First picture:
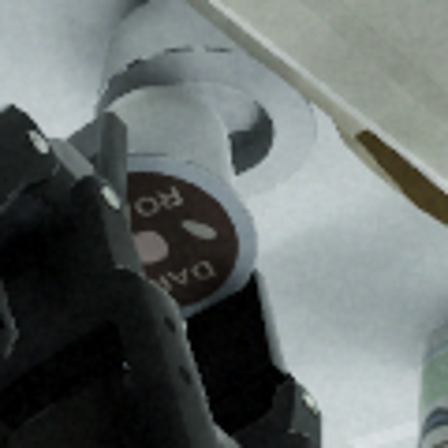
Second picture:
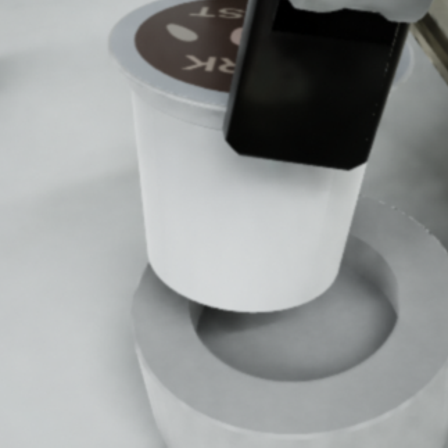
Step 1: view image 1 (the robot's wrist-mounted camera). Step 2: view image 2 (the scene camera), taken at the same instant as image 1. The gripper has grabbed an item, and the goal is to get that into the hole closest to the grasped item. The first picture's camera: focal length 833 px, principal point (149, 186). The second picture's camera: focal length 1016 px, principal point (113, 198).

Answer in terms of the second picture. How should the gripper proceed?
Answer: Swing the item's tail end 10.4° to the left and 10.7° toward the viewer, pivoting on its leading end. Shift the item 8.4 mm to the right and 7.3 mm toward the viewer. Then slide it straight in.
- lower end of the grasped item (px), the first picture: (162, 143)
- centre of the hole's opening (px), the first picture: (203, 133)
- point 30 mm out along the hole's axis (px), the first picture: (194, 217)
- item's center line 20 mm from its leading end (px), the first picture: (156, 185)
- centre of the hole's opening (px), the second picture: (292, 297)
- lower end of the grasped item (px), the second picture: (242, 253)
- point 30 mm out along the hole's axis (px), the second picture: (279, 180)
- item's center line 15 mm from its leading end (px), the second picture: (247, 187)
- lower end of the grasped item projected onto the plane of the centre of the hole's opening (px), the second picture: (245, 274)
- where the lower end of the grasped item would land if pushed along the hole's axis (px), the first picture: (164, 129)
